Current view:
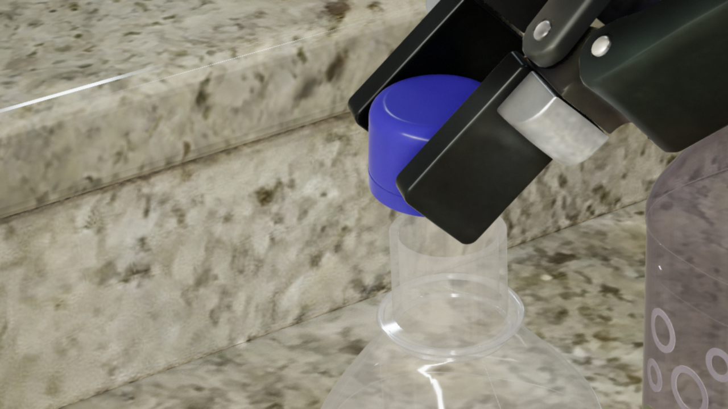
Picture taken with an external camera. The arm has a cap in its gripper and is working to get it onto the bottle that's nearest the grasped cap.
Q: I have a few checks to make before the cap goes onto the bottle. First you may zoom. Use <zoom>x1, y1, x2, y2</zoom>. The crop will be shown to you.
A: <zoom>260, 0, 550, 290</zoom>
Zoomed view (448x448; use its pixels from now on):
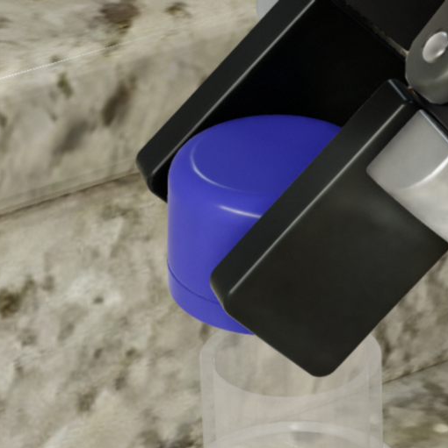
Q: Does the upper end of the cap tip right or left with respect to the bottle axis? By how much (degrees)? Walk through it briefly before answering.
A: Leading end at [275, 280]
10 mm back along its center line: [274, 218]
If it were straight, that would be at [273, 217]
The difference has a component of 1.3 px right
At about 7.3 px/mm, that's 1.3 / 7.3 = 0.2 mm
Its upper end leans asin(0.2 / 10) = 1° that way, so its leading end points left
Answer: 1° right
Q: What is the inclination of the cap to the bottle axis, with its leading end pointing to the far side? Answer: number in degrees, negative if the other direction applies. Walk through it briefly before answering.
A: Leading end at [275, 280]
10 mm back along its center line: [274, 218]
If it were straight, that would be at [273, 217]
The difference has a component of 0.9 px to the near side
At about 3.42 px/mm, that's 0.9 / 3.42 = 0.3 mm
Its upper end leans asin(0.3 / 10) = 2° that way, so its leading end points to the far side
Answer: 2
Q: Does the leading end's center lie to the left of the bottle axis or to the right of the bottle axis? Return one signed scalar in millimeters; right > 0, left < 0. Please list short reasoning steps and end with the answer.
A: Leading end at [275, 280], bottle at [290, 356]
Gap along the axis ≈ 8.5 mm
Pushed straight on, it lands at [277, 333]
Its miss has a component of 12.0 px left
Scale that way ≈ 7.19 px/mm
Offset = 12.0 / 7.19 = 1.7 mm
Answer: -1.7
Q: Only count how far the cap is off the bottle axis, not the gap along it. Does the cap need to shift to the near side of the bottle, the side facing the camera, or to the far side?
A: near
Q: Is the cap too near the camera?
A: No
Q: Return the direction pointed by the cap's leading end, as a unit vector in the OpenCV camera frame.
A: [0.03, 0.85, 0.52]
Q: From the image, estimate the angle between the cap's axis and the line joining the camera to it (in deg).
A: 59
